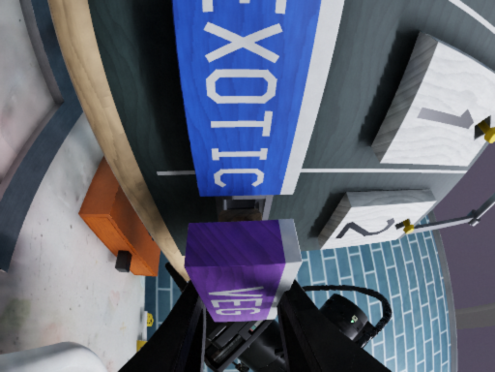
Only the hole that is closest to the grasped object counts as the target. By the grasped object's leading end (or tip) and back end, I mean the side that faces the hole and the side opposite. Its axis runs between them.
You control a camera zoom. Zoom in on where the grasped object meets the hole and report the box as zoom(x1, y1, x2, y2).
zoom(130, 100, 360, 330)
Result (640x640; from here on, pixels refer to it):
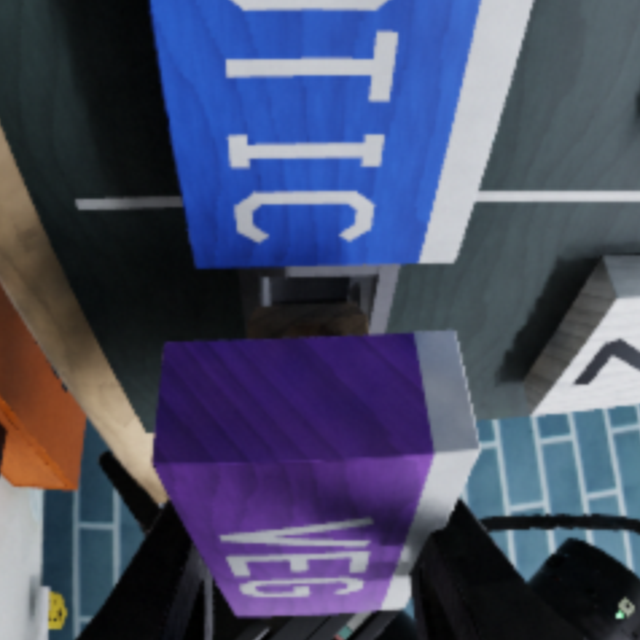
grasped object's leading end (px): (308, 369)
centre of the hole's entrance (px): (315, 337)
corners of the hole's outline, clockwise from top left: (261, 279), (376, 276), (357, 380), (269, 382)
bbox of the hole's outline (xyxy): [261, 276, 376, 382]
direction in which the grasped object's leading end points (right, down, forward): [-0.06, -0.71, 0.71]

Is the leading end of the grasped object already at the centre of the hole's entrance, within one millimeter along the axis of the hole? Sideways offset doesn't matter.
no
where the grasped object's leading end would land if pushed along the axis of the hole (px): (305, 309)

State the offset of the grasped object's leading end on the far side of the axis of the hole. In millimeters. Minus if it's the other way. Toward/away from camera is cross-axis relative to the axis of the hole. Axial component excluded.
-10.8

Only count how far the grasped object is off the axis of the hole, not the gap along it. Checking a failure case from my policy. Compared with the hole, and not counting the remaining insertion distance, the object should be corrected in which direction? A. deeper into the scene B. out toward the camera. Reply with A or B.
A

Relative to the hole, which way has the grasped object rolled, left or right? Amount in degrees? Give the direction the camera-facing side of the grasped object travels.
left, 1.8°

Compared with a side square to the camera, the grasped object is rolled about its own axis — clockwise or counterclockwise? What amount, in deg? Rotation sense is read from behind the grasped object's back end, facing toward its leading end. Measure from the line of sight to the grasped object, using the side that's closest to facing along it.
clockwise, 0.5°

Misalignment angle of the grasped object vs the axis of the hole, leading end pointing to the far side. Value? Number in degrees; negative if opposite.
7.0

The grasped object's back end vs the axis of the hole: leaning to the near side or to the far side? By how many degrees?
near side, 7.0°

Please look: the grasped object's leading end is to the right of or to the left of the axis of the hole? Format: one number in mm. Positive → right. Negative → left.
-1.7
